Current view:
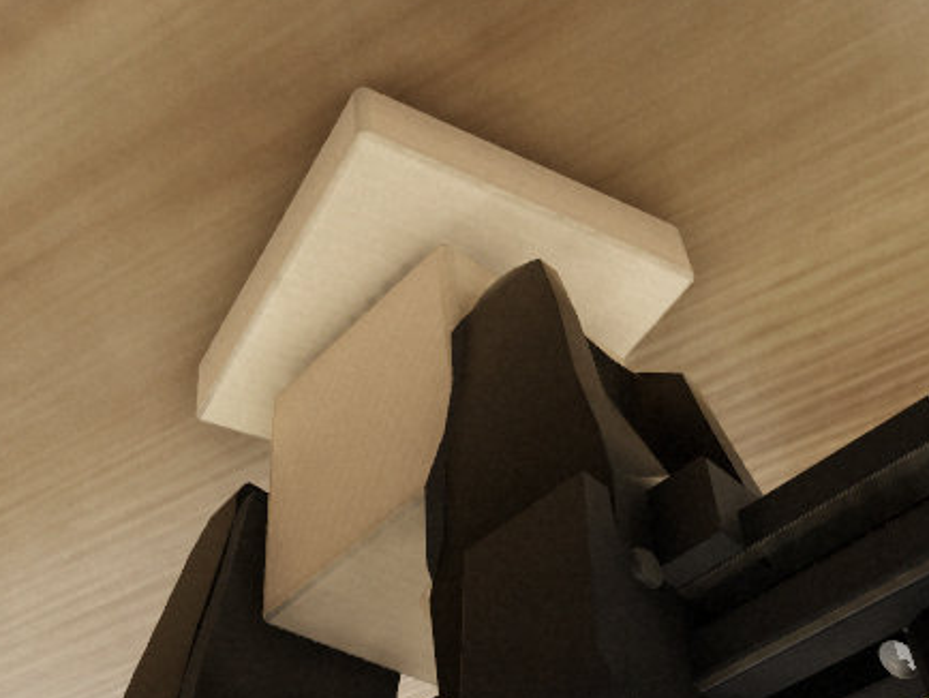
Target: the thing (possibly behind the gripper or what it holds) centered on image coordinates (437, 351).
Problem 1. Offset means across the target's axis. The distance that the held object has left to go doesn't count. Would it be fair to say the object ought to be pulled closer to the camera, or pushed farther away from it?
pulled

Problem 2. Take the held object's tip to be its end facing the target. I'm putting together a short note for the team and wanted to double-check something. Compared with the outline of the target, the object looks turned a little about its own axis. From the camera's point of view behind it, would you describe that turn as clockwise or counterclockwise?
Clockwise

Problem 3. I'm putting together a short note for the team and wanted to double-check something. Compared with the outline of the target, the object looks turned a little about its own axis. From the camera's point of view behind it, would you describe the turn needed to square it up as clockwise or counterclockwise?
Counterclockwise

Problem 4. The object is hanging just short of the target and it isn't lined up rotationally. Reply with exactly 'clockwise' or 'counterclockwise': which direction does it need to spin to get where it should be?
counterclockwise

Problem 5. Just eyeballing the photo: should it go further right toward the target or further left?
It should go further left.

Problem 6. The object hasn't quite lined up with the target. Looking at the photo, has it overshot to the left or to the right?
It has overshot to the right.
